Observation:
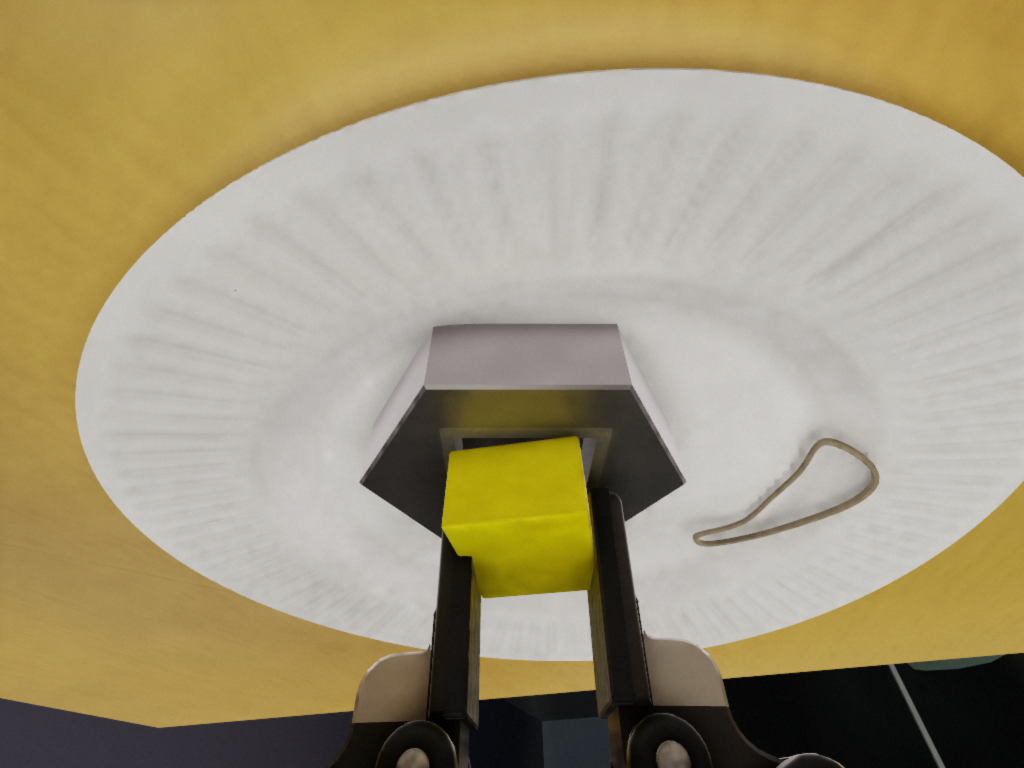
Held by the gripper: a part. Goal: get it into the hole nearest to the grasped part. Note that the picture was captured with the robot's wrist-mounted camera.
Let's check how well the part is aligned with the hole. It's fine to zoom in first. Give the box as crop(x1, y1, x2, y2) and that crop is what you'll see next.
crop(400, 360, 690, 650)
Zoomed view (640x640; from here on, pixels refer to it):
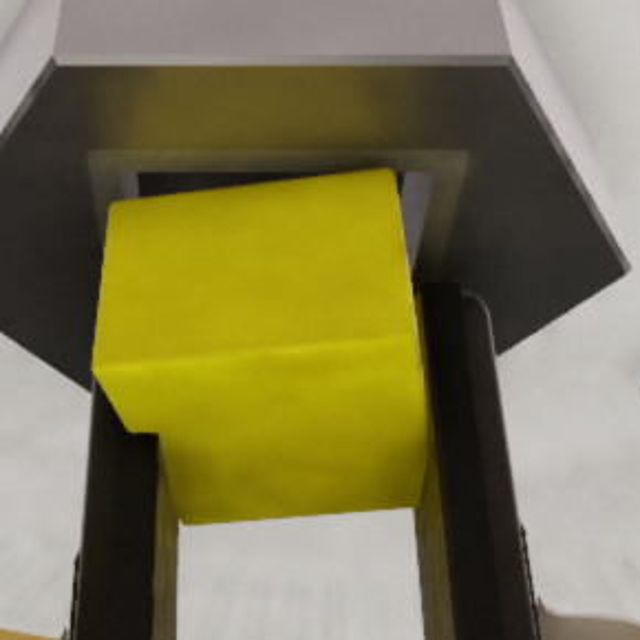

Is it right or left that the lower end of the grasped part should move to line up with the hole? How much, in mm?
0.6 mm left

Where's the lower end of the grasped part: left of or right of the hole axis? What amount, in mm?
0.6 mm right

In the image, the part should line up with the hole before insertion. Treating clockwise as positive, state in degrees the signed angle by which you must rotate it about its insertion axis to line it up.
+11°

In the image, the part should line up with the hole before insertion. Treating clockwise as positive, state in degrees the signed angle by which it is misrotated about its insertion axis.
-11°

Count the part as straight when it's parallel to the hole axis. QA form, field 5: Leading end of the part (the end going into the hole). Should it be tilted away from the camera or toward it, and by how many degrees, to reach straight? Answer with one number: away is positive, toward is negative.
-2°

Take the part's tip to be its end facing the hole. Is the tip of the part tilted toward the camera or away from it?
away

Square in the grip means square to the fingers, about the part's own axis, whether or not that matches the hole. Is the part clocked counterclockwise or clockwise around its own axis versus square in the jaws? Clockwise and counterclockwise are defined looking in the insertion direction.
counterclockwise

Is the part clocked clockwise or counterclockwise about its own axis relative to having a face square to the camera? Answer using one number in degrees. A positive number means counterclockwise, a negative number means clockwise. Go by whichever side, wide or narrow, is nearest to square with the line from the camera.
9

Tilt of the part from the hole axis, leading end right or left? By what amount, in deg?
0°

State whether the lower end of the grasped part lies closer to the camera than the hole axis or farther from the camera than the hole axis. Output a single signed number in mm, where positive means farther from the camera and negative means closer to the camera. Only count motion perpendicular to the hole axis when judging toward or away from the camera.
-2.2

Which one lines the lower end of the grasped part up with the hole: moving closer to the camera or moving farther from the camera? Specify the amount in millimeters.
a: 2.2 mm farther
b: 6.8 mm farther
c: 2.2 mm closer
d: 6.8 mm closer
a
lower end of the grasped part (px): [278, 280]
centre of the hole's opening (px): [272, 274]
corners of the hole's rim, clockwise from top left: [119, 172], [435, 171], [393, 356], [143, 356]
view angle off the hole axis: 58°
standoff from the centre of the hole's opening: 1.9 mm
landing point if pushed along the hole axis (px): [277, 263]
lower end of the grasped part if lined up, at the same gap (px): [273, 291]
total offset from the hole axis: 2.2 mm
